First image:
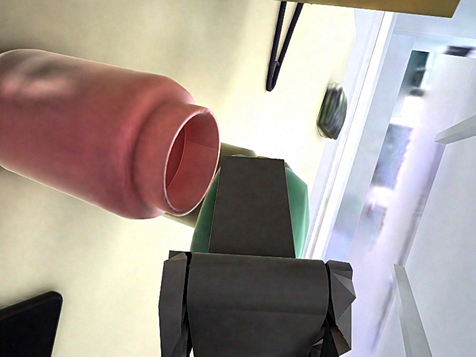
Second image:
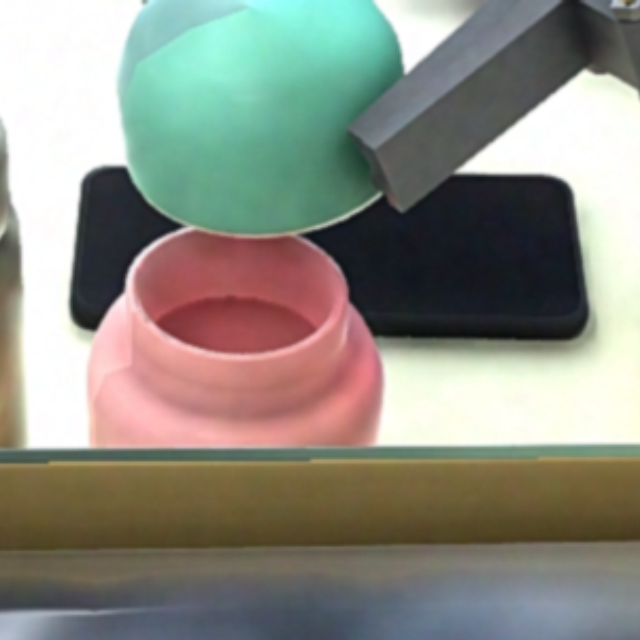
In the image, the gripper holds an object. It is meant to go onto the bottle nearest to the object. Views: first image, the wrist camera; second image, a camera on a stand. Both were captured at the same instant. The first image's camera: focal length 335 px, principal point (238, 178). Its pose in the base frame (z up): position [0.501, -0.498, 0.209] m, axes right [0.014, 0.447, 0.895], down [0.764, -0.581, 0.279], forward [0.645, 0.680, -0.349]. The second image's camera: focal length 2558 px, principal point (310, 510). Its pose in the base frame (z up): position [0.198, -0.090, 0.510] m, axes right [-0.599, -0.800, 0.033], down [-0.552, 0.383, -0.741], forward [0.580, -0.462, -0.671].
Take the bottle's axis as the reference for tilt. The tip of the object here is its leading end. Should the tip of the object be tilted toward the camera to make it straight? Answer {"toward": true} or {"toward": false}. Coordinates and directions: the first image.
{"toward": false}

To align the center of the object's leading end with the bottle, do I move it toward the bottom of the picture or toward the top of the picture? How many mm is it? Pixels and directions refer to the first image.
up, 26.9 mm

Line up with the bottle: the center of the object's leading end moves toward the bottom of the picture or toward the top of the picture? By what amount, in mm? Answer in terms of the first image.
up, 26.9 mm

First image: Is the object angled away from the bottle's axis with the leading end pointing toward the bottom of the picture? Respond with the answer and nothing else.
yes

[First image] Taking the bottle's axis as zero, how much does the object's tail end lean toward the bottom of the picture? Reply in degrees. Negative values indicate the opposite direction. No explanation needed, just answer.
-3.5

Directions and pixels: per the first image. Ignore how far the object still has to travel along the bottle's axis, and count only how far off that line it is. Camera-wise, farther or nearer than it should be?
Nearer

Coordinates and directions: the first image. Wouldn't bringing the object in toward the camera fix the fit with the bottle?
No

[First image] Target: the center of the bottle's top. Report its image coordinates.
(194, 163)

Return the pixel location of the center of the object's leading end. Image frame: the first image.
(218, 229)

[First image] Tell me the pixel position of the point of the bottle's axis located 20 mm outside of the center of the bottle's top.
(229, 173)

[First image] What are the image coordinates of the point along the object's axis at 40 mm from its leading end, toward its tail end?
(301, 253)

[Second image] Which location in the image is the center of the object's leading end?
(269, 147)

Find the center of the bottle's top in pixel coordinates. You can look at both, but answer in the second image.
(236, 289)

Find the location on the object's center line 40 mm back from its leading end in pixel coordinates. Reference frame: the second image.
(250, 10)

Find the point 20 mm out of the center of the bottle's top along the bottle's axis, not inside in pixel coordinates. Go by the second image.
(237, 223)

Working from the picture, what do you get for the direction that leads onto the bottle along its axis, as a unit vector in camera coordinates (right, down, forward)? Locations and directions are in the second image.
[-0.03, 0.74, 0.67]

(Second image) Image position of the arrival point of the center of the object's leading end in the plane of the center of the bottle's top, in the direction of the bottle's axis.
(267, 228)

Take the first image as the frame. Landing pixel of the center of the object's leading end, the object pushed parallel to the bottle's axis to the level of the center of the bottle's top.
(175, 212)
